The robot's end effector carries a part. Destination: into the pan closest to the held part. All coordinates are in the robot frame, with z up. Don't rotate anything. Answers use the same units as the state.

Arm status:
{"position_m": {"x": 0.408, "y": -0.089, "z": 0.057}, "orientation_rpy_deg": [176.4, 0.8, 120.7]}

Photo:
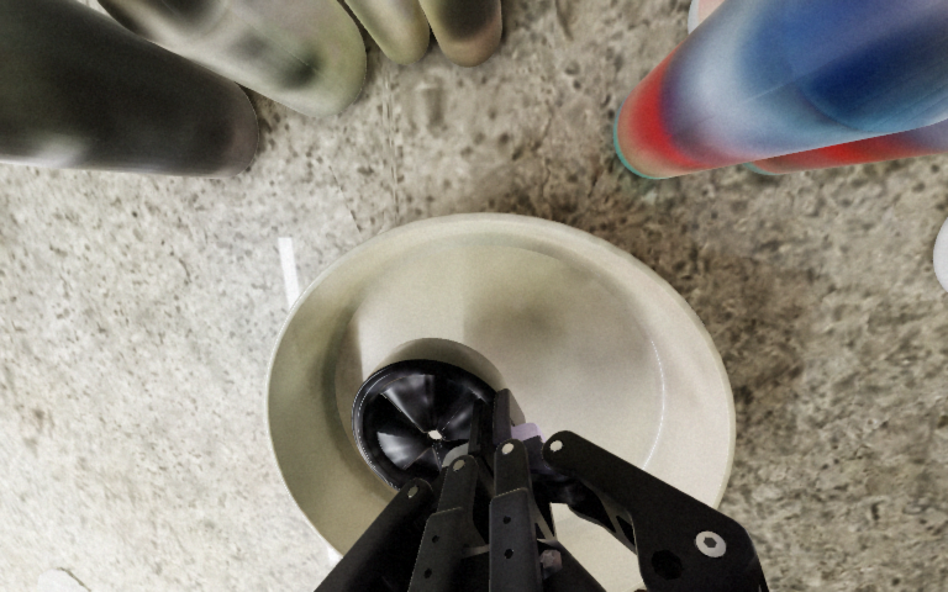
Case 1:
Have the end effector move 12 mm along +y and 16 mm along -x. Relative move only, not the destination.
{"x": -0.016, "y": 0.012, "z": 0.000}
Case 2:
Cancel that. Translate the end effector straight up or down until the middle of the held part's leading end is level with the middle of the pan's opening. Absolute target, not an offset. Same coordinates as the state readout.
{"x": 0.408, "y": -0.089, "z": 0.057}
